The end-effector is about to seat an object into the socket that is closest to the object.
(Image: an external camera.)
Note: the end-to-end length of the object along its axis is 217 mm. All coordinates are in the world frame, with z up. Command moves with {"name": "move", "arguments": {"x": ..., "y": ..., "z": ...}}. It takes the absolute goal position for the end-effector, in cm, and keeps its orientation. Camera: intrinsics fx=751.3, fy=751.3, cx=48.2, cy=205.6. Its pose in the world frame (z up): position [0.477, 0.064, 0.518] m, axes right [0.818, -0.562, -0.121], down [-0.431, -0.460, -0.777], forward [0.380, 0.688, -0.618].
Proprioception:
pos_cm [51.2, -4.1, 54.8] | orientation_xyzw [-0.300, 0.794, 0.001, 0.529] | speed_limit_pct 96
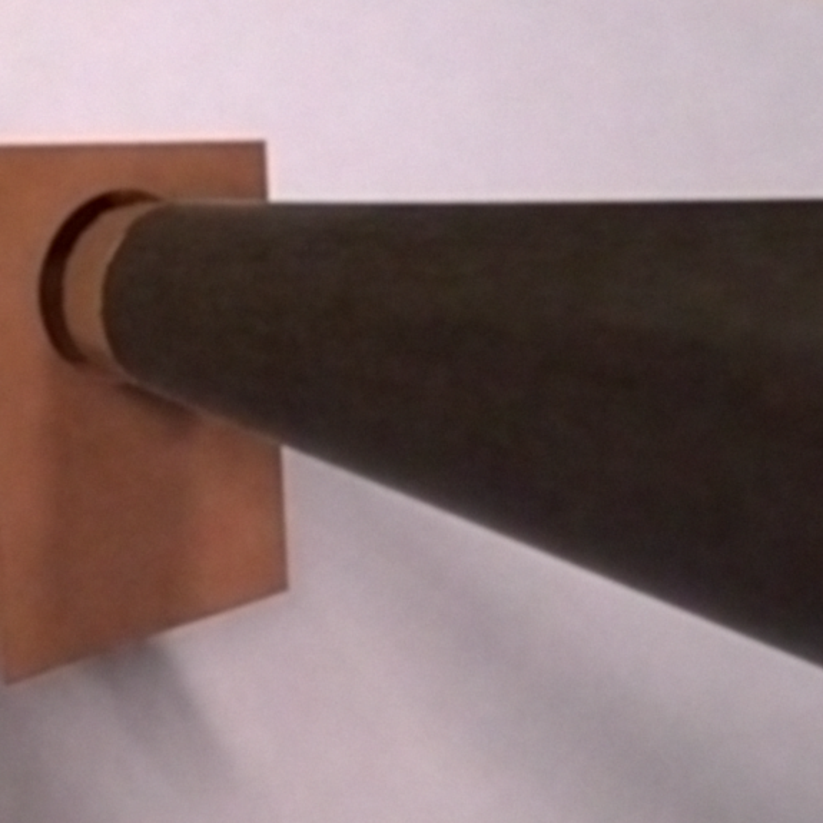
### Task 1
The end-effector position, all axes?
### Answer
[51.2, -4.1, 54.8]
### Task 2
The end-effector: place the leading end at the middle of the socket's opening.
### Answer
{"name": "move", "arguments": {"x": 51.2, "y": -4.0, "z": 54.8}}
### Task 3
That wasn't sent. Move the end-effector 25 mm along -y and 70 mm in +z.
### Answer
{"name": "move", "arguments": {"x": 51.2, "y": -6.6, "z": 61.8}}
